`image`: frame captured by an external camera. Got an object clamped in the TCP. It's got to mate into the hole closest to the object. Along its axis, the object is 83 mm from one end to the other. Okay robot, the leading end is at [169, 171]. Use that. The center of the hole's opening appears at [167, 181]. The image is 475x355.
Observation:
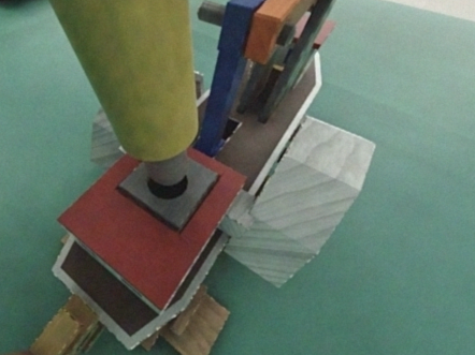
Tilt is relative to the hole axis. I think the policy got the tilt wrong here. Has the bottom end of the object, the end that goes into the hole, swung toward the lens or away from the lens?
away
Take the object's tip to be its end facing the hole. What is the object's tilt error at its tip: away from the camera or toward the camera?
The tip is off by 2° away from the camera.
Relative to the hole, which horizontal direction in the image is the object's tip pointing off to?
Right
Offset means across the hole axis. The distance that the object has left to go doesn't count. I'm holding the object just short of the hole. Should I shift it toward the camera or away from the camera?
I should shift it toward the camera.
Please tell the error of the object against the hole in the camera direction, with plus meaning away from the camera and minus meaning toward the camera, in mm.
+2 mm
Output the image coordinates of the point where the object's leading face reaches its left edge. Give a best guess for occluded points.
[151, 171]
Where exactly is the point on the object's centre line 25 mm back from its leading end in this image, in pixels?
[154, 119]
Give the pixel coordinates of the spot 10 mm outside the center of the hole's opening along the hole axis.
[168, 164]
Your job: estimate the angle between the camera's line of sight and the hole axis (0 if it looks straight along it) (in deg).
32
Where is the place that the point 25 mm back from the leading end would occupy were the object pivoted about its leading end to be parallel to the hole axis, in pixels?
[173, 116]
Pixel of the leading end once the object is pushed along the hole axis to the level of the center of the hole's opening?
[168, 177]
